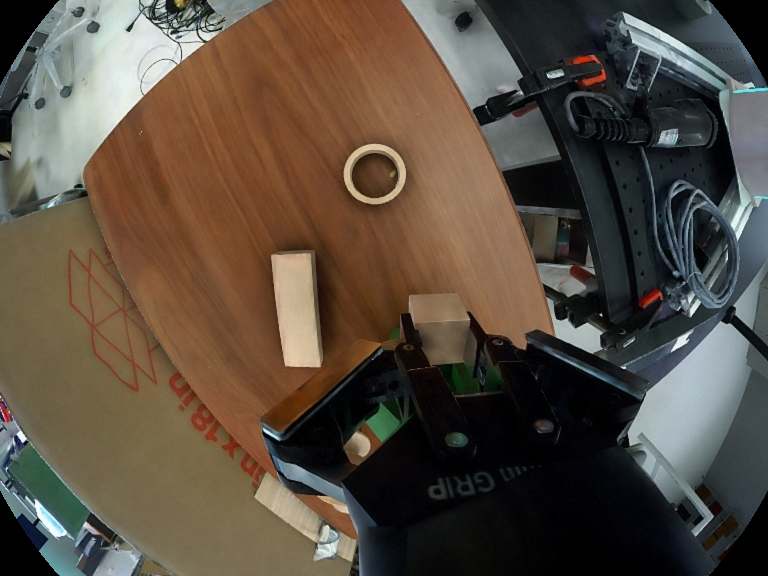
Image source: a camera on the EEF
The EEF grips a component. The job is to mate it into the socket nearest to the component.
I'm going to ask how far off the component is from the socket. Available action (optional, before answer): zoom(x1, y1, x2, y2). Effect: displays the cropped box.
zoom(330, 270, 490, 430)
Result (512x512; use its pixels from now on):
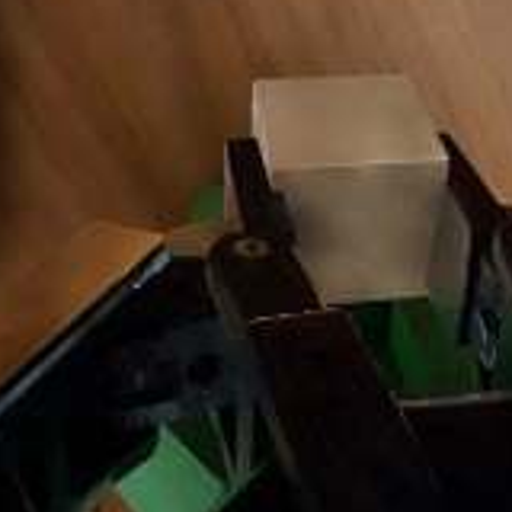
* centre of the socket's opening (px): x=327, y=342
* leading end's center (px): x=333, y=251
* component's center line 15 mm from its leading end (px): x=340, y=183
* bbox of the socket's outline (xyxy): [230, 291, 436, 402]
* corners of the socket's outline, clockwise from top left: x=230, y=297, x=394, y=291, x=436, y=391, x=244, y=402
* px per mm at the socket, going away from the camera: 3.0
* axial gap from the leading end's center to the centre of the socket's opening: 14.6 mm
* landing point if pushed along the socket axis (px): x=328, y=319

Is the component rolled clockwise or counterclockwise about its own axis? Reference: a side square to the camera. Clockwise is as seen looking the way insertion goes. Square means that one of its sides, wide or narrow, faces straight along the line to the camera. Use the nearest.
counterclockwise

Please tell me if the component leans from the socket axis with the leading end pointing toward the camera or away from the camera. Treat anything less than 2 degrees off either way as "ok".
away

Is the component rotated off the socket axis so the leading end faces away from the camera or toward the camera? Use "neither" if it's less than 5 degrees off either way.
away

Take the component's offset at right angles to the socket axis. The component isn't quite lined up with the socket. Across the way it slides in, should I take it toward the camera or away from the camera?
toward

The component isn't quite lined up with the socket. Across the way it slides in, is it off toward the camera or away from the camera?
away
